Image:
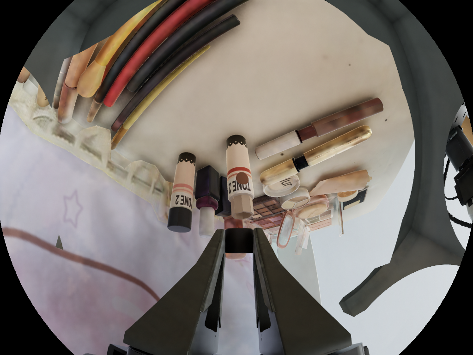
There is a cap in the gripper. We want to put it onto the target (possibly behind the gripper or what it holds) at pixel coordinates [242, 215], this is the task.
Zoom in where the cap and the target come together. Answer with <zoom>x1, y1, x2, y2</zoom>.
<zoom>200, 180, 300, 280</zoom>
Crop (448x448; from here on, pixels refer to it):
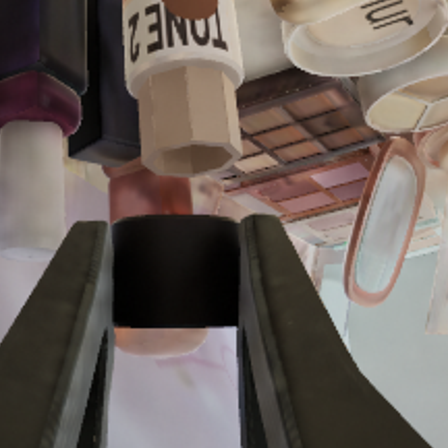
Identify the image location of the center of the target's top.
(192, 160)
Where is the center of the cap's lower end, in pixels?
(176, 222)
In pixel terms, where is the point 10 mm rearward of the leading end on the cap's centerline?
(176, 288)
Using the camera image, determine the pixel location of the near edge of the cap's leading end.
(173, 213)
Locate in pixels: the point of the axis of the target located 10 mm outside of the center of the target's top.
(198, 222)
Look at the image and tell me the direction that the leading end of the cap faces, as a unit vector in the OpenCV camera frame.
[0.00, -0.90, 0.43]
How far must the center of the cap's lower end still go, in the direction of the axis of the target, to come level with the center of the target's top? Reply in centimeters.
0.9 cm
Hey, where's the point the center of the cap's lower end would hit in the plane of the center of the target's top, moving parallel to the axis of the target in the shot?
(171, 167)
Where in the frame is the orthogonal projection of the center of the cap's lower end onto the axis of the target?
(197, 215)
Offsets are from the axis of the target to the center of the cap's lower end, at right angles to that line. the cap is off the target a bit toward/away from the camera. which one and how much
away, 3 mm
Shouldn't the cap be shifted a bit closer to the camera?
Yes
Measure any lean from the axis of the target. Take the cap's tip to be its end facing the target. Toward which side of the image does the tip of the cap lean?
Right
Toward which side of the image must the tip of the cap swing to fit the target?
Left
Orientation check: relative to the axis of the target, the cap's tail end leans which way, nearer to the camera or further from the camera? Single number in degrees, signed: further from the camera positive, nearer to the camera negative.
8.8
